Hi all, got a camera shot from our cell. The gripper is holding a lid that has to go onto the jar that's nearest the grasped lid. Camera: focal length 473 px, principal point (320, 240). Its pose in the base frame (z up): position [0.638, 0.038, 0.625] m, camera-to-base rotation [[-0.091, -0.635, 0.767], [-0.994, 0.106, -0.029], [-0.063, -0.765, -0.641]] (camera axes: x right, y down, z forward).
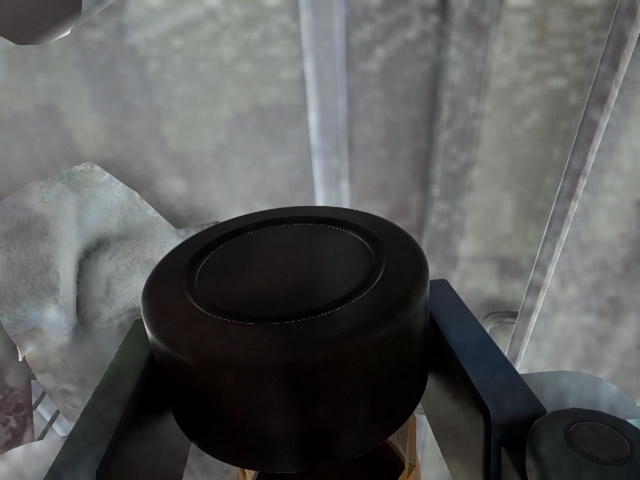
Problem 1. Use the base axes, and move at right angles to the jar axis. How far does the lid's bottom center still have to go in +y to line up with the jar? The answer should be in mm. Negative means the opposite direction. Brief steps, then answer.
Move right ≈ 2.8 mm, along [0.04, -1.00, 0.00]
Move away from the camera ≈ 0.0 mm, along [1.00, 0.04, 0.00]
y: 2.8 × -1.0 + 0.0 × 0.04 = -2.8 mm
=> -2.8
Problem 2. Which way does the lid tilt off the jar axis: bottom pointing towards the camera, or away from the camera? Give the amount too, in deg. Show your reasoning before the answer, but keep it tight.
Bottom at (299, 358)
10 mm back along its center line: (293, 310)
If it were straight, that would be at (293, 320)
The difference has a component of 10.1 px away from the camera
At about 4.7 px/mm, that's 10.1 / 4.7 = 2.1 mm
Its rear end leans asin(2.1 / 10) = 12° that way, so its bottom points towards the camera
=> 12° towards
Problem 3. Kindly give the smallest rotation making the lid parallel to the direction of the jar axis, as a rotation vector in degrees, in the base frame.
[0, -12, 0]
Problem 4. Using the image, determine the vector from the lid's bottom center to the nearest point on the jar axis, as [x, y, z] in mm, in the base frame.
[0.1, -2.8, 0.0]
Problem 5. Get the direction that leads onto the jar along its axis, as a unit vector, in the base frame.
[0.00, 0.00, -1.00]
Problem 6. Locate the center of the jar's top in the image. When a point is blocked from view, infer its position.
(323, 429)
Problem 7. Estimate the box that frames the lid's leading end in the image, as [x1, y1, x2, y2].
[169, 286, 428, 473]
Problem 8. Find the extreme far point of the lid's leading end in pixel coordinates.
(291, 288)
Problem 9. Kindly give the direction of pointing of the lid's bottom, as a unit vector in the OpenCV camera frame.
[0.08, 0.88, 0.46]
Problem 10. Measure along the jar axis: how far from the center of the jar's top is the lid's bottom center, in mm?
25.3 mm
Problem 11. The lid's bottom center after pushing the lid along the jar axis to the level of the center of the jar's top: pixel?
(310, 431)
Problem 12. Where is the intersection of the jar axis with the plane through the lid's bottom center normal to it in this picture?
(315, 355)
